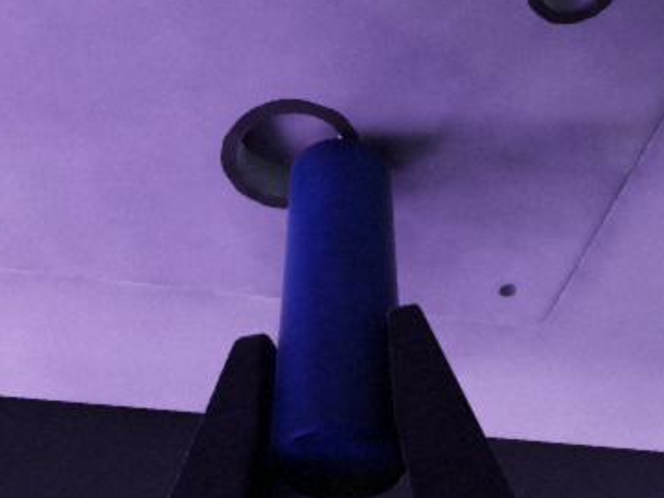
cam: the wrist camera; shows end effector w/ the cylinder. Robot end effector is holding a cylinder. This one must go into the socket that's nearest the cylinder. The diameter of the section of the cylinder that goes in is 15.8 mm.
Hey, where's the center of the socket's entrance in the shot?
(291, 157)
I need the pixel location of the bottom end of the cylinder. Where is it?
(341, 175)
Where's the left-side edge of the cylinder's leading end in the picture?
(290, 176)
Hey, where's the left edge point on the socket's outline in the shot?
(236, 162)
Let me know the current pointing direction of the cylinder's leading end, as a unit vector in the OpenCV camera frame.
[0.03, -0.61, 0.79]
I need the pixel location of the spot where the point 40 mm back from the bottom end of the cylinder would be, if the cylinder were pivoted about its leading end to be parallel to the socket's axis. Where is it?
(367, 393)
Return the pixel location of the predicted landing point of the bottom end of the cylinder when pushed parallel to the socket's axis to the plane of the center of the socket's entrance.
(340, 167)
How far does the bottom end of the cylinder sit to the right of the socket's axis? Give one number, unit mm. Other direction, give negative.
7.4
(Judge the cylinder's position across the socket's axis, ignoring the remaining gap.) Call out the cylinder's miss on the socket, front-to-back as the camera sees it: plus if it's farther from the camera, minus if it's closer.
+3.0 mm
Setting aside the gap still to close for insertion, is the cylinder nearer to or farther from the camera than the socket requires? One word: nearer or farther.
farther
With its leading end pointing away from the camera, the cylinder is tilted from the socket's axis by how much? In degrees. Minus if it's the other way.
0
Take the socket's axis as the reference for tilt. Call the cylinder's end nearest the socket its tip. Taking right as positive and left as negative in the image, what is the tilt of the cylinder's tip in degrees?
5°
